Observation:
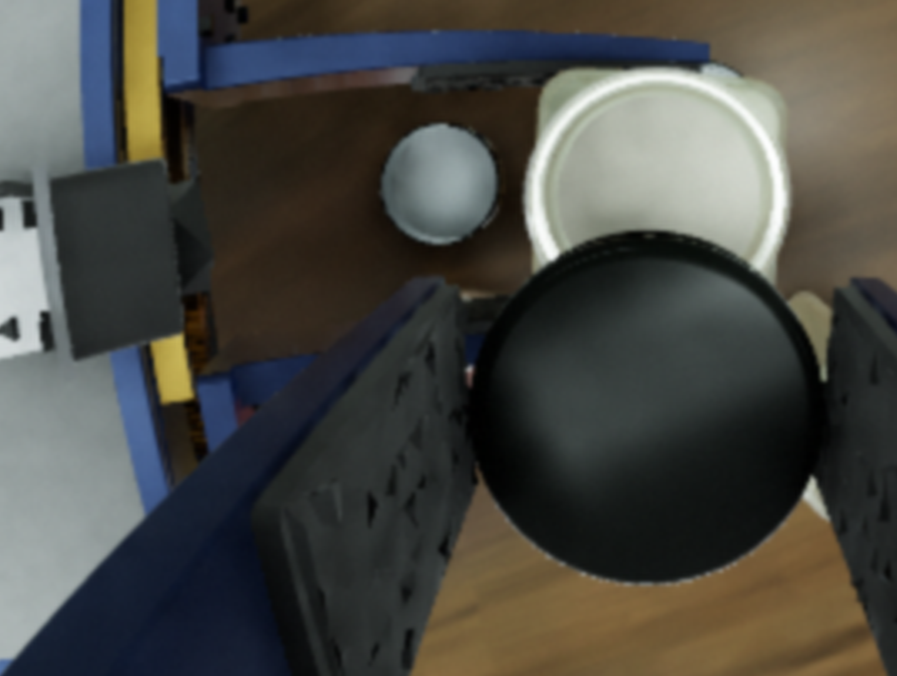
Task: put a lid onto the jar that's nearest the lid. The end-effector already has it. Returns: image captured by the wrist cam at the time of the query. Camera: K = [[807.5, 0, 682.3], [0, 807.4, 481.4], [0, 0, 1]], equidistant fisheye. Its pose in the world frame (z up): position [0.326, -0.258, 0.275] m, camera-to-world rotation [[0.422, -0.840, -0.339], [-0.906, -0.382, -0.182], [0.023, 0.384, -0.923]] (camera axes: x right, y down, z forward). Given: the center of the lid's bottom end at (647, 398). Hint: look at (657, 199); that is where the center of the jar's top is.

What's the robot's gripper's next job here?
Swing the lid's rear end 5 degrees toward the bottom of the picture, pivoting on its leading end. Shift the lid 1.3 mm right and 23.7 mm toward the top of the picture. Then push it straight on.
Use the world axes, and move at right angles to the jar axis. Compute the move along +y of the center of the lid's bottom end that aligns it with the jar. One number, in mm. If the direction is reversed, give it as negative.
8.8
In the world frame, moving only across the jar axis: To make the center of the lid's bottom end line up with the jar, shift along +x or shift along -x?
+x
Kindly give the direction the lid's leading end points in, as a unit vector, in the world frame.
[-0.08, -0.03, -1.00]
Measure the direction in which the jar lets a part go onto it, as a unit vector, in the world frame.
[0.00, 0.00, -1.00]
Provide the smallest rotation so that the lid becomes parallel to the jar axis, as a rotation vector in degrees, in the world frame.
[2, -5, 0]
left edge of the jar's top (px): (526, 202)
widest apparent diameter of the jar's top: 261 px
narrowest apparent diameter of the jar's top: 252 px
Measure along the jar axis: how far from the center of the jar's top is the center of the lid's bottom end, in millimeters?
Unclear when looking along the axis: about 10 to 22 mm. A side view would settle it.
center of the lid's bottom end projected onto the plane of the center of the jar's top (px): (649, 366)
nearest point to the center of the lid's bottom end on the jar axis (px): (656, 205)
